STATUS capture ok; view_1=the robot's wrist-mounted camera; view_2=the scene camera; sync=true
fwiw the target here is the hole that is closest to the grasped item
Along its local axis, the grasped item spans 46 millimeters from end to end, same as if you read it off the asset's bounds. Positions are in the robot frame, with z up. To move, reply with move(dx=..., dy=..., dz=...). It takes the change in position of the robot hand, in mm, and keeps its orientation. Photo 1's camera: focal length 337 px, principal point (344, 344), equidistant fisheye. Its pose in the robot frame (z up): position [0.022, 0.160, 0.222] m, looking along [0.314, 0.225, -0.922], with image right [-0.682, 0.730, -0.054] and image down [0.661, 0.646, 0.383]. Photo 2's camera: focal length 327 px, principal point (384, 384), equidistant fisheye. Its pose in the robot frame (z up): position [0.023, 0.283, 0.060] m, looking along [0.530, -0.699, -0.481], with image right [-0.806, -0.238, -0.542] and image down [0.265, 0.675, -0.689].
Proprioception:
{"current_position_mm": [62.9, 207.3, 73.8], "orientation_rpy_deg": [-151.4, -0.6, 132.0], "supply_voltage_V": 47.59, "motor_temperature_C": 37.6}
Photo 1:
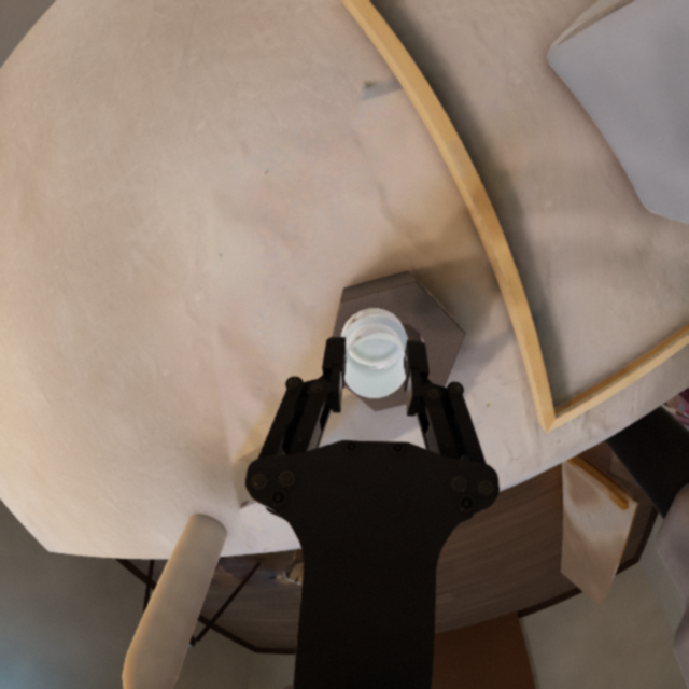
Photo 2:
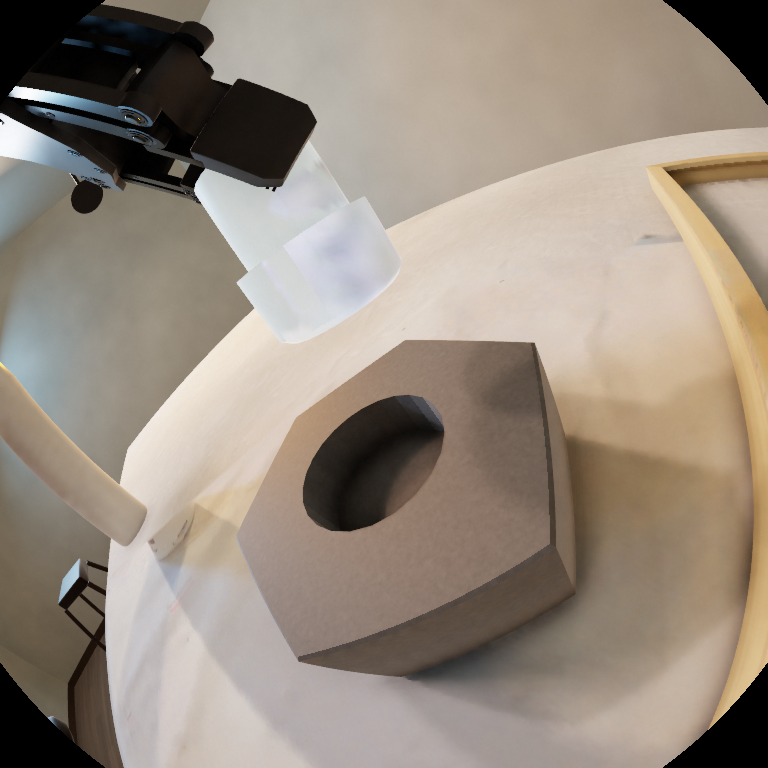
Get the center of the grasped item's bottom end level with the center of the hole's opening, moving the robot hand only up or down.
move(dx=0.0, dy=0.0, dz=-29.7)
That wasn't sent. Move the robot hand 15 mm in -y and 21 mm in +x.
move(dx=21.0, dy=-15.0, dz=0.0)
